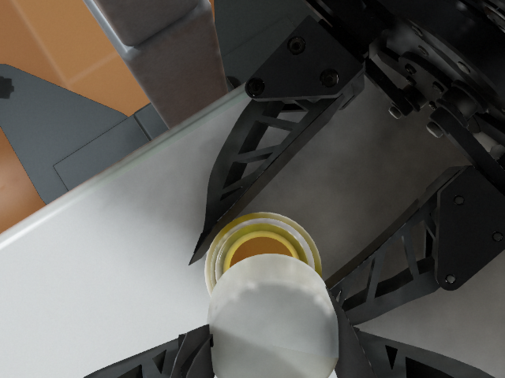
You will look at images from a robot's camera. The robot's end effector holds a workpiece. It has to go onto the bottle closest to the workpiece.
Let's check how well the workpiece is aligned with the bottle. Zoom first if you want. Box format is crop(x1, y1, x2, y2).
crop(120, 88, 410, 378)
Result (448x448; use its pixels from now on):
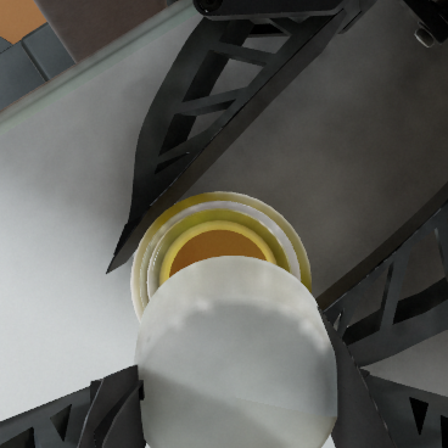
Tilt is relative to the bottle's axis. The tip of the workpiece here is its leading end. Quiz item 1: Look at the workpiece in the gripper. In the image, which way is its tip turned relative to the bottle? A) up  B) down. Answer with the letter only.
A
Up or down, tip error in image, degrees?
Up 22°
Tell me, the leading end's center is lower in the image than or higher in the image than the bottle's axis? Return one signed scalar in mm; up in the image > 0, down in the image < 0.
-9.8
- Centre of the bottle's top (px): [223, 284]
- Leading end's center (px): [231, 344]
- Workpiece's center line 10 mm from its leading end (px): [234, 374]
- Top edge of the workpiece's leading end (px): [232, 254]
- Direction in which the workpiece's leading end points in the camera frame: [-0.01, -0.21, 0.98]
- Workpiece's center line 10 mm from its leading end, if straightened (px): [232, 349]
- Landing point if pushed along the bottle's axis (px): [231, 340]
